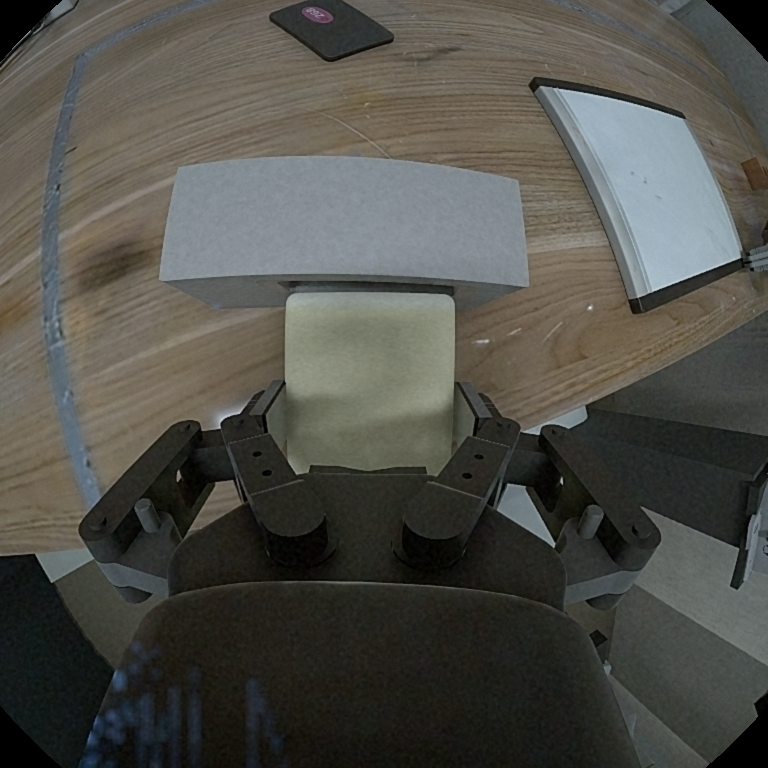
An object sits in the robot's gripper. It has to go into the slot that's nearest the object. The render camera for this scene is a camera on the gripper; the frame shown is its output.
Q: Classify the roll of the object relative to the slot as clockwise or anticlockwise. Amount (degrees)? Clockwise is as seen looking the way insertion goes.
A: 7° anticlockwise
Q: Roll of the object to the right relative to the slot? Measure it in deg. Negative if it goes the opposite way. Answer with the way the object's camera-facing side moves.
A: -7
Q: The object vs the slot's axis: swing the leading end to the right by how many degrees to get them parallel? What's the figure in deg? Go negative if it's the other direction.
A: -1
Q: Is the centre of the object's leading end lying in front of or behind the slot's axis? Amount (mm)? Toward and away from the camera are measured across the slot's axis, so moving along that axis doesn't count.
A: 7.8 mm behind
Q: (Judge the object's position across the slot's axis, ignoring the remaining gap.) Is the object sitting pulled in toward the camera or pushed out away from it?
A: Pushed out away from the camera, 7.8 mm.
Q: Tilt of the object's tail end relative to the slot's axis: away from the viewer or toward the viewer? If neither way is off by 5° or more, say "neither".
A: neither
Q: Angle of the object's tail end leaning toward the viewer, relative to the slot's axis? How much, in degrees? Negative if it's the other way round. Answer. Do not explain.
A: -1
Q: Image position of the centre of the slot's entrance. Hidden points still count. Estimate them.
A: [372, 287]
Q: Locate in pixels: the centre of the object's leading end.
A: [373, 294]
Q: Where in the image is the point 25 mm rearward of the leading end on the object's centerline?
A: [372, 350]
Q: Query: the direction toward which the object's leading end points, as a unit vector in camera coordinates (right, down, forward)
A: [0.01, -1.00, -0.06]
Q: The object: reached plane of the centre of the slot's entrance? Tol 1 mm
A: Yes
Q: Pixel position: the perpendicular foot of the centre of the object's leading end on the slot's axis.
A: [372, 290]
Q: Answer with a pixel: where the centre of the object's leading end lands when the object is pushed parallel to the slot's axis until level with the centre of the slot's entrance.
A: [373, 292]
